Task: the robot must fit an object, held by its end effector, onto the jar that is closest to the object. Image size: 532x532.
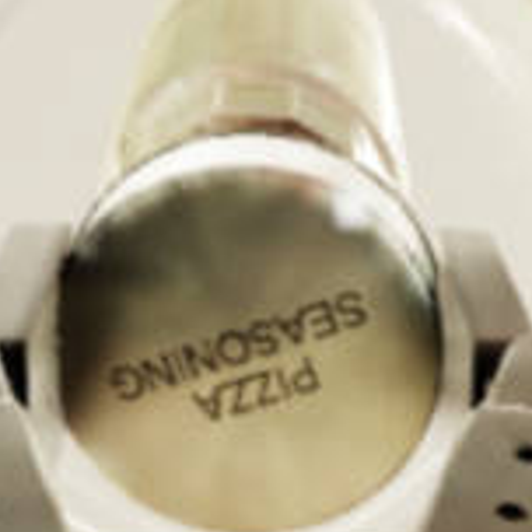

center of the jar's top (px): (248, 247)
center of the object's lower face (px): (253, 316)
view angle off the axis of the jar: 23°
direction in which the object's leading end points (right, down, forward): [0.02, -0.38, 0.93]
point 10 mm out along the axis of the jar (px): (245, 280)
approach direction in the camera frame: [-0.01, -0.46, 0.89]
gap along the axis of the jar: 15.2 mm
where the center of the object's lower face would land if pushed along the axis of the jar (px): (257, 264)

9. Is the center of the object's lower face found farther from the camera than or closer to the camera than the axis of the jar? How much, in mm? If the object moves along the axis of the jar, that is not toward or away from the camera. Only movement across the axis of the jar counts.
2.2 mm farther

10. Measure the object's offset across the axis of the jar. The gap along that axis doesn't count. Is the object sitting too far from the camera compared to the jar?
Yes

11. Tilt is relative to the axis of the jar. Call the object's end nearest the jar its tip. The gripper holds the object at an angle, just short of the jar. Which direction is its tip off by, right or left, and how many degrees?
Right, 2 degrees

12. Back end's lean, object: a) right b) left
b

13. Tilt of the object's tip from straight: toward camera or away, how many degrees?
Away, 5°
